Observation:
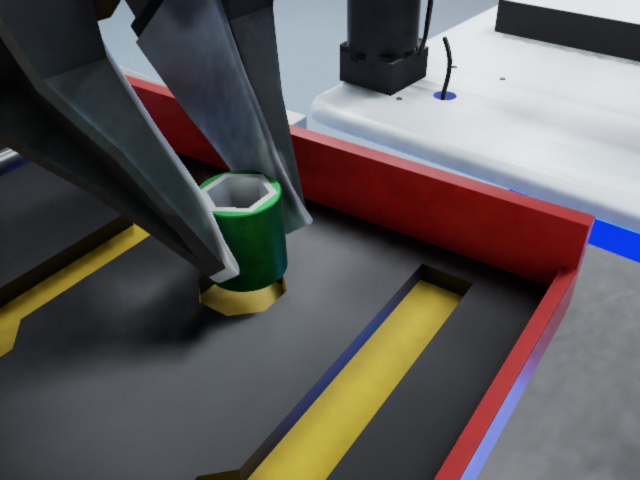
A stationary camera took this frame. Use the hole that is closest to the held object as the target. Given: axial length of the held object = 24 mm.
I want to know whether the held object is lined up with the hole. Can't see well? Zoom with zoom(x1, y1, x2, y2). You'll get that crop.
zoom(120, 130, 350, 360)
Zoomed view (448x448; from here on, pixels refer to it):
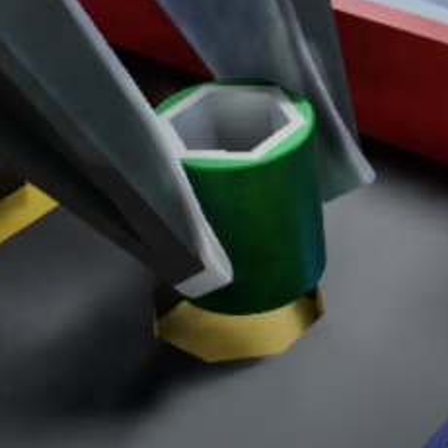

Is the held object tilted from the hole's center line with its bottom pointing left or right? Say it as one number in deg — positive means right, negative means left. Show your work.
Bottom at (248, 265)
20 mm back along its center line: (232, 146)
If it were straight, that would be at (237, 145)
The difference has a component of 4.5 px left
At about 7.68 px/mm, that's 4.5 / 7.68 = 0.6 mm
Its top leans asin(0.6 / 20) = 2° that way, so its bottom points right
=> 2

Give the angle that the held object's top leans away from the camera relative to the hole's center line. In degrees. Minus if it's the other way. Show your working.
If it were straight, the held object would be seen about 52° from end-on
It's seen about 52° from end-on
Its top leans 52 - 52 = 0°
=> 0

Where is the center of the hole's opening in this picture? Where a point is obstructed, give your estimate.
(237, 302)

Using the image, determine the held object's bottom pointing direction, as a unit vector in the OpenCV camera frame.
[0.03, 0.80, 0.60]

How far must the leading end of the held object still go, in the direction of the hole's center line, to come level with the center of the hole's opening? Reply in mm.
8.1 mm

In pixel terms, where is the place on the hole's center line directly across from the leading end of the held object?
(233, 258)

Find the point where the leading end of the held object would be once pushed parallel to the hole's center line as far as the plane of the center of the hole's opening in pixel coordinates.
(252, 309)
